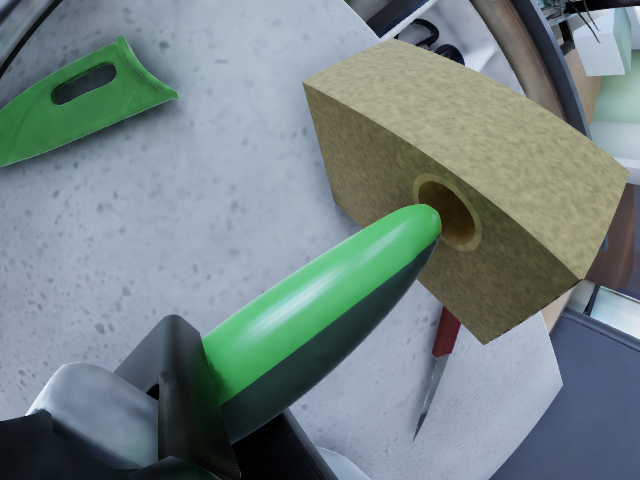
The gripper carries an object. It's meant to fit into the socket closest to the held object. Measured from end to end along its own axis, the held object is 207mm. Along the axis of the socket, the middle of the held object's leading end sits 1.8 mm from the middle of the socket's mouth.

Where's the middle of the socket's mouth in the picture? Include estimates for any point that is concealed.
(445, 214)

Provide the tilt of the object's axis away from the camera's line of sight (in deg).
61.3

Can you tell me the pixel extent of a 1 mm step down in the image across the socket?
4.8

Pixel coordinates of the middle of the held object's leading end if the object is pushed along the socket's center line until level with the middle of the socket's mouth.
(439, 207)

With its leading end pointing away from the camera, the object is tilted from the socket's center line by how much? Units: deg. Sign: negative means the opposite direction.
-1.4

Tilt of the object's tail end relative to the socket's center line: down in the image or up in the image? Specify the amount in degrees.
1.6° down

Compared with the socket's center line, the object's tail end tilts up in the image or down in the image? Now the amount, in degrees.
1.6° down
